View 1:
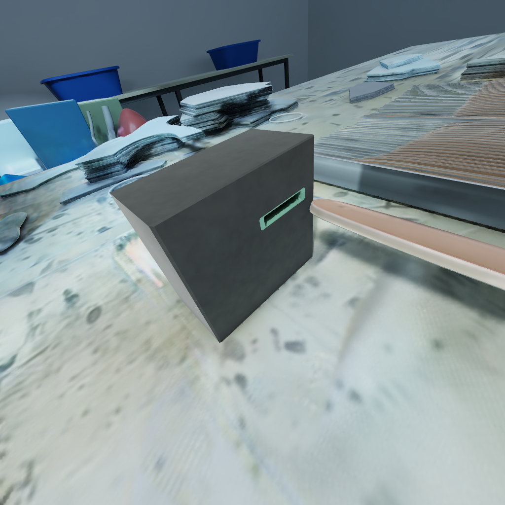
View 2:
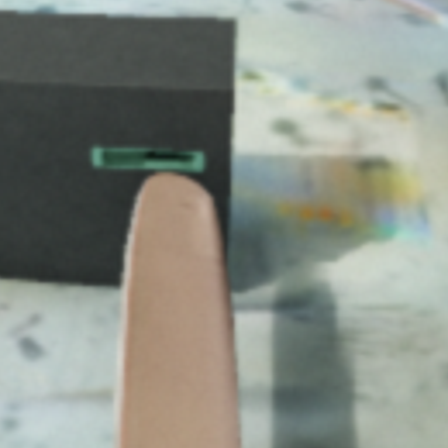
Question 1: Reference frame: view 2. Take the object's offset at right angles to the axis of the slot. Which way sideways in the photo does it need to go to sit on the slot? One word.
left
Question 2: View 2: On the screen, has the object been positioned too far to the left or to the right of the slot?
It has been positioned too far to the right.
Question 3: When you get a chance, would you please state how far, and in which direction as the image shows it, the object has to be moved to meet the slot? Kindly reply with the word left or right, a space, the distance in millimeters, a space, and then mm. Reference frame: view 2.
left 7 mm
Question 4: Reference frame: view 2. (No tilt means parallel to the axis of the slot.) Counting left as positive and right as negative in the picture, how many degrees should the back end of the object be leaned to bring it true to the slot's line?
5°
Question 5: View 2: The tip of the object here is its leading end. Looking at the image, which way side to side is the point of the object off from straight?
Left
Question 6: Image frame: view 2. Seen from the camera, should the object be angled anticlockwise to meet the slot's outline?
Yes
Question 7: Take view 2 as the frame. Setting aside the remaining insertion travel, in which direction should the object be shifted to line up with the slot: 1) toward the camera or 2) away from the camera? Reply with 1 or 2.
2
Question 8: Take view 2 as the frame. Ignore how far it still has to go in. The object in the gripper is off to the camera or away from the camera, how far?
To the camera, 1 mm.
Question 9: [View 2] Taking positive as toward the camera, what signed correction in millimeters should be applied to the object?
-1 mm
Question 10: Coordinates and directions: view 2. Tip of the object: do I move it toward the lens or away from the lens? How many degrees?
Away from the lens, 4°
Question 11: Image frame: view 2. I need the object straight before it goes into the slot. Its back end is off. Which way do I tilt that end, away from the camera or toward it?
Toward the camera.
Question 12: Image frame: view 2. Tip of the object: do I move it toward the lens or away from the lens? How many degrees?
Away from the lens, 4°
